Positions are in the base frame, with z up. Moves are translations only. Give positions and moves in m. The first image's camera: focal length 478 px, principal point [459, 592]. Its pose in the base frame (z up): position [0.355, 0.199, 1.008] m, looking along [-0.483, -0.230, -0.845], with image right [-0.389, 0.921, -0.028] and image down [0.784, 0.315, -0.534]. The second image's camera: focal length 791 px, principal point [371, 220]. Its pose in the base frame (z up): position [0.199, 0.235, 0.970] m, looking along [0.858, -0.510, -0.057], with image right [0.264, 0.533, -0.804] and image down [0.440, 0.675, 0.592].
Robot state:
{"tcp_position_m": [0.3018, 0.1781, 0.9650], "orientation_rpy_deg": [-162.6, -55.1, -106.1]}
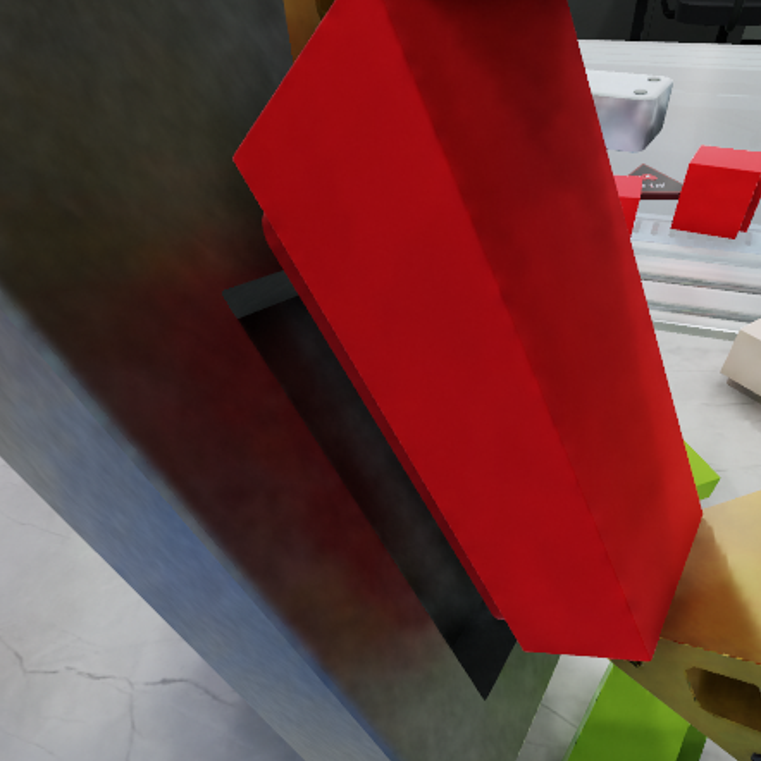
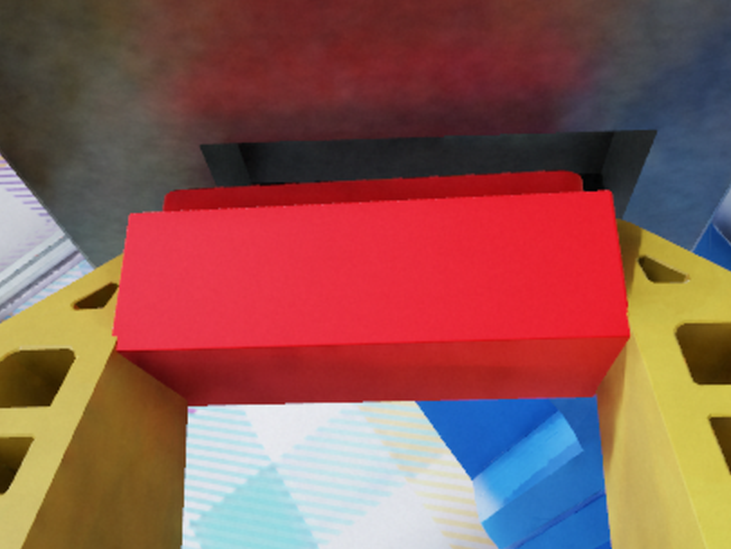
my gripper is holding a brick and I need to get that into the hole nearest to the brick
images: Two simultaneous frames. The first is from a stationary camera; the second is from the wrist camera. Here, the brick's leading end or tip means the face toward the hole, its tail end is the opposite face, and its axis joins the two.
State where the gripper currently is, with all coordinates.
[0.3018, 0.1781, 0.9650]
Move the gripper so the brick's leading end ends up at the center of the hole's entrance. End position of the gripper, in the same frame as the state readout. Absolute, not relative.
[0.3065, 0.1774, 0.9563]
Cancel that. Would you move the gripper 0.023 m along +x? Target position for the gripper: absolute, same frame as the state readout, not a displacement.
[0.3248, 0.1781, 0.9650]
